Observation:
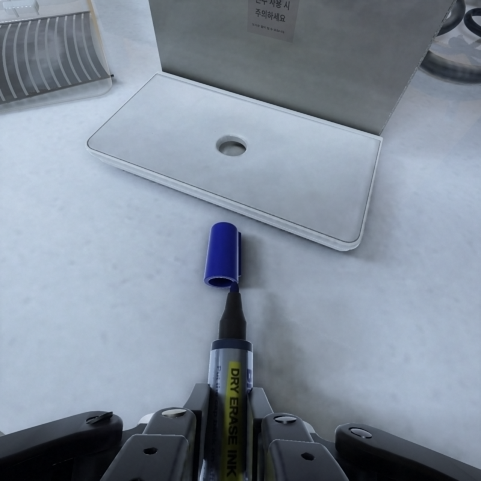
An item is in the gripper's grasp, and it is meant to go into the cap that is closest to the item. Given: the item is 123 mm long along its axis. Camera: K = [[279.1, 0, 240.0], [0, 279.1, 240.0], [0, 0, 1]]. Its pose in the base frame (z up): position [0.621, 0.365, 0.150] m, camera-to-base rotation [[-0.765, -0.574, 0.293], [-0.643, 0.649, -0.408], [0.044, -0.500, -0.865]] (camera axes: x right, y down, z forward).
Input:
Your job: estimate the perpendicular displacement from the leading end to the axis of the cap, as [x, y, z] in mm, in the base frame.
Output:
[5.8, 4.6, -9.3]
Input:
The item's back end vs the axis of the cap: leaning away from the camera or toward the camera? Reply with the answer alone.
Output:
toward
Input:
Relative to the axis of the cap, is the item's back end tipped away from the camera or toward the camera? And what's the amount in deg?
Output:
toward, 3°
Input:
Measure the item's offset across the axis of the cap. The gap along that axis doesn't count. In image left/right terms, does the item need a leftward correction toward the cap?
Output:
Yes
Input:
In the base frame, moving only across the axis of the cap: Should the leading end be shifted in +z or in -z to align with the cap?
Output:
-z
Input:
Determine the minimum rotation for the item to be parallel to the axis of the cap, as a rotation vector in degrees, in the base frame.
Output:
[-2, -2, 0]
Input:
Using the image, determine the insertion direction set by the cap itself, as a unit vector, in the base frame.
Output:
[0.62, -0.78, 0.00]
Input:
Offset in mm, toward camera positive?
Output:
9.4 mm
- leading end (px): (234, 281)
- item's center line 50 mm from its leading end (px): (229, 393)
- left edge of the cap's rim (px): (208, 281)
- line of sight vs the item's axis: 65°
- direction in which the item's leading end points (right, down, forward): [0.03, -0.84, 0.54]
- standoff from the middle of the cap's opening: 2.8 mm
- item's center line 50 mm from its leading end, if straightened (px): (230, 393)
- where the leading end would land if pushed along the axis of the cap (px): (235, 276)
